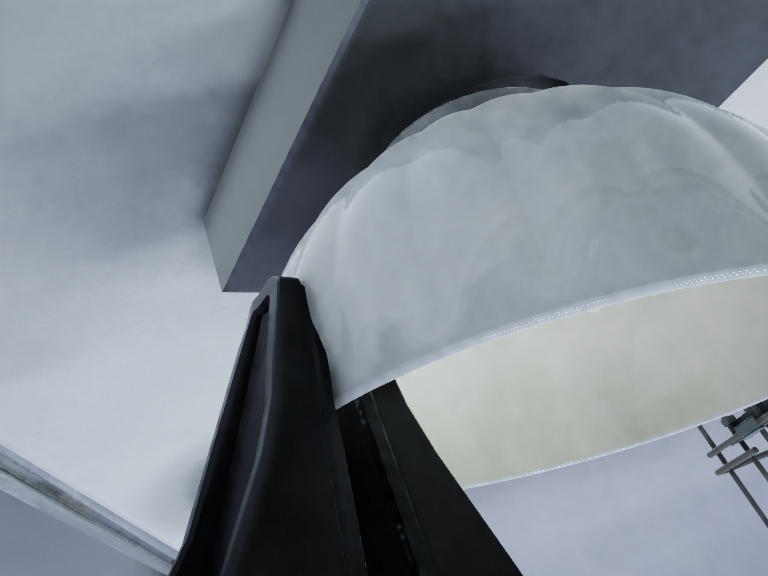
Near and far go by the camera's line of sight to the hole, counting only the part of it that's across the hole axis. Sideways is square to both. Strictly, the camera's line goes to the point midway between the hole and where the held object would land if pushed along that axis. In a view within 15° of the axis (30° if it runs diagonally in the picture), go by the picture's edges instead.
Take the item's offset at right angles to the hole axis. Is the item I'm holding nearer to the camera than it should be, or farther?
It's nearer than it should be.
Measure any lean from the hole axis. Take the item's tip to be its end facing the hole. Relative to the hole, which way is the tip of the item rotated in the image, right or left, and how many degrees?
Right, 10.4 degrees
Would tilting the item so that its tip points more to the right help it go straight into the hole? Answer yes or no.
no
